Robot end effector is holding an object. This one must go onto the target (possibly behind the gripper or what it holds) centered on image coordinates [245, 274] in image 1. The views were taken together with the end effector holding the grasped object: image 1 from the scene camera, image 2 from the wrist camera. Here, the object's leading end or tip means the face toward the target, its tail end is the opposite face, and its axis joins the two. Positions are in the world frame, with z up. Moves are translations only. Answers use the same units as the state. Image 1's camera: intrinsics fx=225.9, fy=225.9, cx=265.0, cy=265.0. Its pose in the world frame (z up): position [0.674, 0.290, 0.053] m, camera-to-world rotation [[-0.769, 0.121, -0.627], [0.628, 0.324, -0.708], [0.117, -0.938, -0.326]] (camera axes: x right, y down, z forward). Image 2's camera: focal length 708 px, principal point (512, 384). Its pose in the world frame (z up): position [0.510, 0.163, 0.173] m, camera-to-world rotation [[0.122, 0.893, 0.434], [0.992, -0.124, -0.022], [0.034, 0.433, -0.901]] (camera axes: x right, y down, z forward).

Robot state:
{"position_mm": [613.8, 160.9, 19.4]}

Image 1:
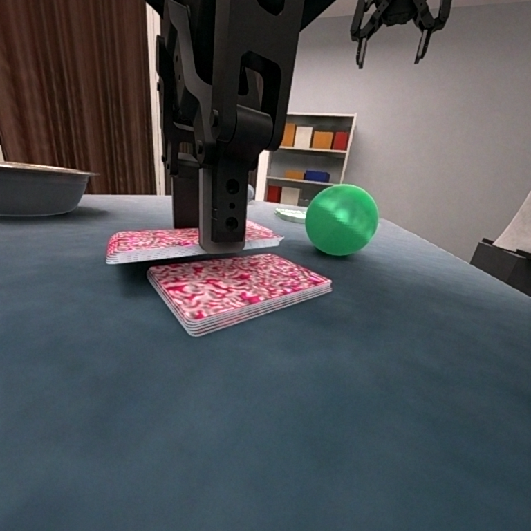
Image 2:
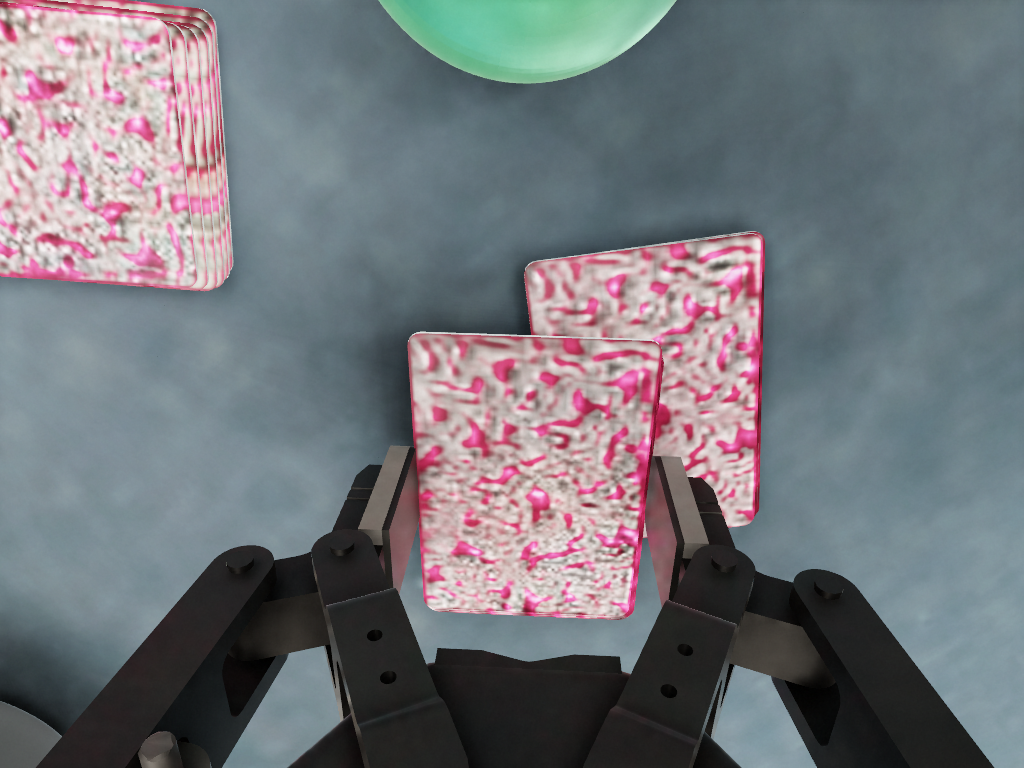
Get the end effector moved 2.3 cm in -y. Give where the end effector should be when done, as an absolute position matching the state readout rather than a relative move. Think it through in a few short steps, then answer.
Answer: Now at [613.8, 160.9, 19.4]
Move by [0.0, -23.0, 0.0]
x: 613.8 + 0.0 = 613.8
y: 160.9 - 23.0 = 137.9
z: 19.4 + 0.0 = 19.4
So: [613.8, 137.9, 19.4]
